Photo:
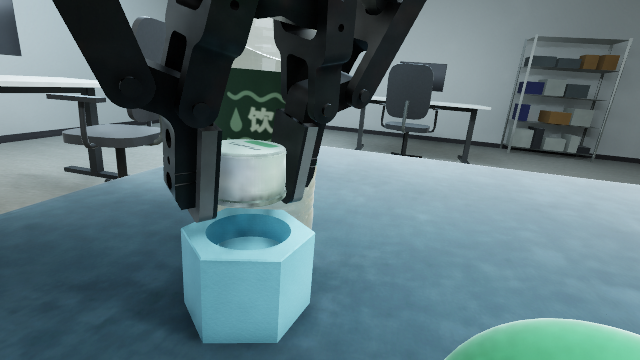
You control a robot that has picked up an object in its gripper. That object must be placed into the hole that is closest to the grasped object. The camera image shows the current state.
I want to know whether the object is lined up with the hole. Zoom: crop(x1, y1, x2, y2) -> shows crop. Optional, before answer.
crop(170, 80, 350, 260)
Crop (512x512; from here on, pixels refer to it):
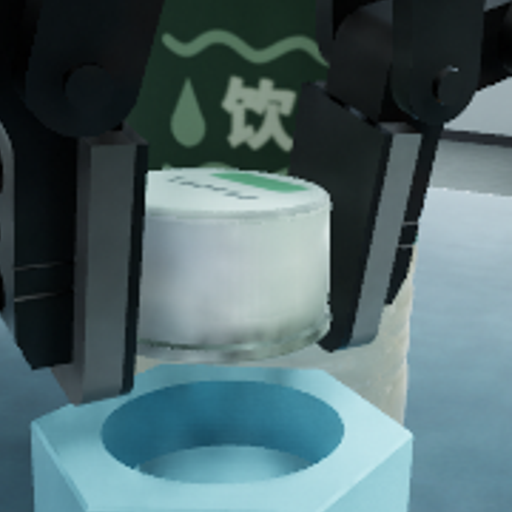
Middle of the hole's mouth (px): [226, 426]
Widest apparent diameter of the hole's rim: 244 px
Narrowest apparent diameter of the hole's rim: 104 px
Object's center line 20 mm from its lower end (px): [215, 188]
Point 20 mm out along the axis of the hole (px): [228, 299]
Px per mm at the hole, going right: 6.8
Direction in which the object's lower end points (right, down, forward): [-0.07, 0.96, 0.28]
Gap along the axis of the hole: 0.0156 m
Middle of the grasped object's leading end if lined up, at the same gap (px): [227, 327]
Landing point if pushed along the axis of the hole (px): [214, 419]
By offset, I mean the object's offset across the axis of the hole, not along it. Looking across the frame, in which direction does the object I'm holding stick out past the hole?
To the left.
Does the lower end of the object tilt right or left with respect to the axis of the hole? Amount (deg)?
0°
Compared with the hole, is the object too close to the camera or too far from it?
Too far
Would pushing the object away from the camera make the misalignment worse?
Yes
